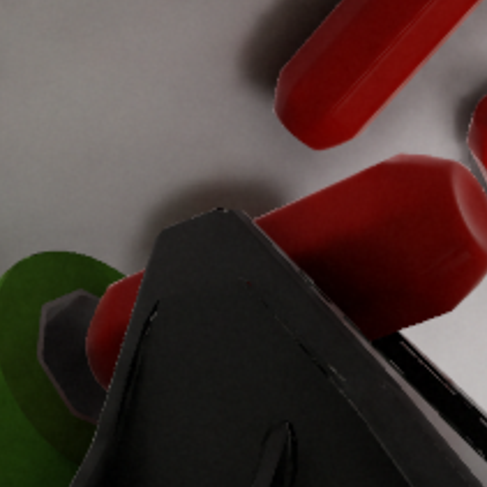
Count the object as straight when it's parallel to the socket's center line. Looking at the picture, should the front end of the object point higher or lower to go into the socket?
lower
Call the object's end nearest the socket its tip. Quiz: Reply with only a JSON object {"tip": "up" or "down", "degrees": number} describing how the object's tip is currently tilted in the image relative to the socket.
{"tip": "up", "degrees": 11.8}
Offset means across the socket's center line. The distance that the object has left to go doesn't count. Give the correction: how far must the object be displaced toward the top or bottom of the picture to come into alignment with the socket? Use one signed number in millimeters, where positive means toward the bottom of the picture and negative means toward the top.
-0.7 mm
